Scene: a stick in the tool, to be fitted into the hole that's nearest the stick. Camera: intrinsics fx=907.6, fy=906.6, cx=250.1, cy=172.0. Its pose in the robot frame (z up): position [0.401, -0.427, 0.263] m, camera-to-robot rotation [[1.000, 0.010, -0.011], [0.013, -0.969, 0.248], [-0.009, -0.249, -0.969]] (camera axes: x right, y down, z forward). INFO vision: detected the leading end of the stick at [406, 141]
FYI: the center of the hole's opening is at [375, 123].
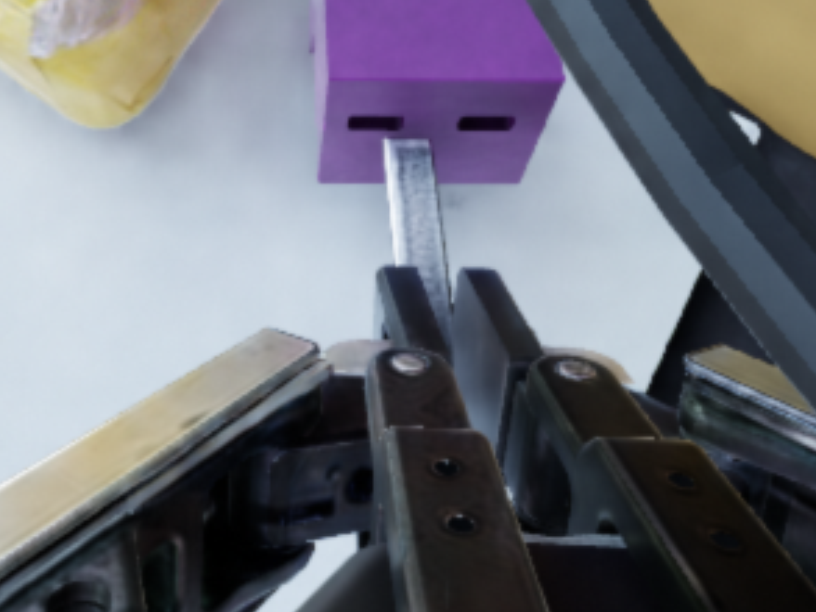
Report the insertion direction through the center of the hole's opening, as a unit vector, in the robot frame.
[0.00, 0.95, -0.32]
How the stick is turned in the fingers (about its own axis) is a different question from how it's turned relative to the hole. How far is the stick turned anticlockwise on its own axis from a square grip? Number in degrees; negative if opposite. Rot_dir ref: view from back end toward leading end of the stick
1
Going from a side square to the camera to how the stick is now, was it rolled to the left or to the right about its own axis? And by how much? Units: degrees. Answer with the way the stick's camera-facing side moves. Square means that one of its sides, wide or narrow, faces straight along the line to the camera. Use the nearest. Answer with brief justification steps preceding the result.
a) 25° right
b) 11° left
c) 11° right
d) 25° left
Across its leading end, its midline runs from [382, 141] to [431, 141]
Square to the camera, that would run from [382, 144] to [431, 138]
So it's rolled about 11° to the right
Answer: c
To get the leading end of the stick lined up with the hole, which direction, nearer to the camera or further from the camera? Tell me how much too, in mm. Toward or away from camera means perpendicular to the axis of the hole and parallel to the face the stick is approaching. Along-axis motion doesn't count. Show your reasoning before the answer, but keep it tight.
Leading end at [406, 141], hole at [375, 123]
Gap along the axis ≈ 2.9 mm
Pushed straight in, it lands at [405, 130]
Its miss has a component of 10.2 px further from the camera
Scale that way ≈ 2.67 px/mm
Offset = 10.2 / 2.67 = 3.8 mm
Answer: 3.8 mm nearer
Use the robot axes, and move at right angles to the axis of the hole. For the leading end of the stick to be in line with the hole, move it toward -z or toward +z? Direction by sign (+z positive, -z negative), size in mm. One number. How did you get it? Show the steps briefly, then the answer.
Move to the right ≈ -6.4 mm, along [0.98, 0.06, 0.16]
Move further from the camera ≈ -3.8 mm, along [0.17, -0.32, -0.93]
z: -6.4 × 0.16 + -3.8 × -0.93 = 2.5 mm
Answer: 2.5
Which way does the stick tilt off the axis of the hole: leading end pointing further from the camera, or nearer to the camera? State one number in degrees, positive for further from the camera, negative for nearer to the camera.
1
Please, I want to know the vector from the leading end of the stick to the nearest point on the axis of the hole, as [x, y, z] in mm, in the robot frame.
[-6.9, 0.9, 2.5]
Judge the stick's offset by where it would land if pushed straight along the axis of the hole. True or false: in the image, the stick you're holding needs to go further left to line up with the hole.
True
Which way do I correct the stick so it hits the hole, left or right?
left
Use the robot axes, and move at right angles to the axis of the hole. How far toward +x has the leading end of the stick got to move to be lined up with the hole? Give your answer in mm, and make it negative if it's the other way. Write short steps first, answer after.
Move to the right ≈ -6.4 mm, along [0.98, 0.06, 0.16]
Move further from the camera ≈ -3.8 mm, along [0.17, -0.32, -0.93]
x: -6.4 × 0.98 + -3.8 × 0.17 = -6.9 mm
Answer: -6.9
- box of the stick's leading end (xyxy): [381, 136, 432, 146]
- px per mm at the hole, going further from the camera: 2.7
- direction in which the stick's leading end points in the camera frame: [0.01, -0.82, 0.57]
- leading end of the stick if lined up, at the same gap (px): [376, 134]
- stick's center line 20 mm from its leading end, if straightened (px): [414, 220]
